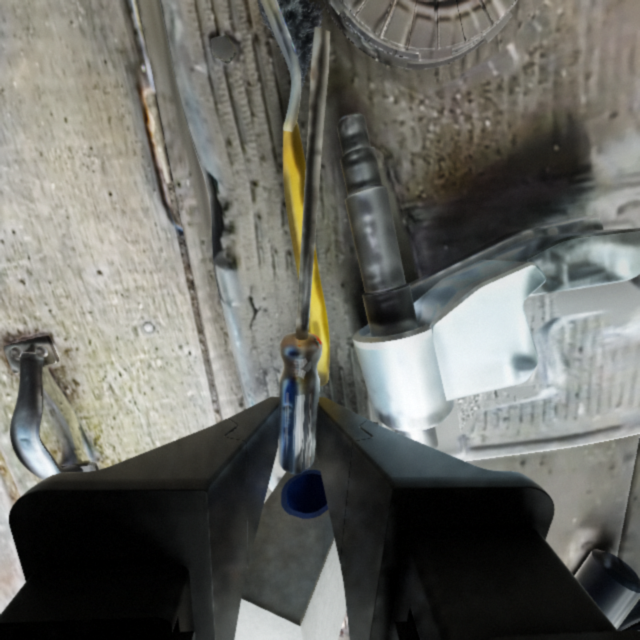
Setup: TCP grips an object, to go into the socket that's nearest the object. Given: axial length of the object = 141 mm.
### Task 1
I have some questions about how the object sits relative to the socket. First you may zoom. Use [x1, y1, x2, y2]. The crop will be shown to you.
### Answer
[210, 370, 420, 580]
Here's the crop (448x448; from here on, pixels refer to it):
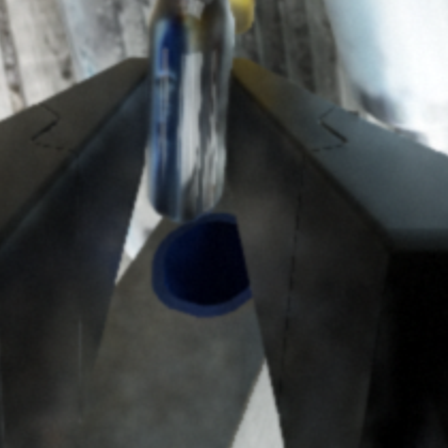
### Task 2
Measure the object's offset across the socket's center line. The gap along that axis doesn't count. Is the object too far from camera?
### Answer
Yes
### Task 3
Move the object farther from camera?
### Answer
No
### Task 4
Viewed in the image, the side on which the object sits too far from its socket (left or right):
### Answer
Left
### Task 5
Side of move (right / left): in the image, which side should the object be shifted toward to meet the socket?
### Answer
Right
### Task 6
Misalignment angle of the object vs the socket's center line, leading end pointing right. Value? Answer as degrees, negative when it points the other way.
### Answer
-9
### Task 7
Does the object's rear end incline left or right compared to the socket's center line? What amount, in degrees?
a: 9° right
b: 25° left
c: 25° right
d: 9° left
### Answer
a
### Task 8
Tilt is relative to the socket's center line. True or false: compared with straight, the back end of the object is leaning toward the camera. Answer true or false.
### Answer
true
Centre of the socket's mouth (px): (212, 260)
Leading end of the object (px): (182, 201)
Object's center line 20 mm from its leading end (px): (187, 116)
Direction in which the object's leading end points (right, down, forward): [-0.07, 0.94, 0.35]
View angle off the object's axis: 44°
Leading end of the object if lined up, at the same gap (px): (204, 205)
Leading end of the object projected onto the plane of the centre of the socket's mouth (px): (191, 255)
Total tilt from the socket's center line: 12°
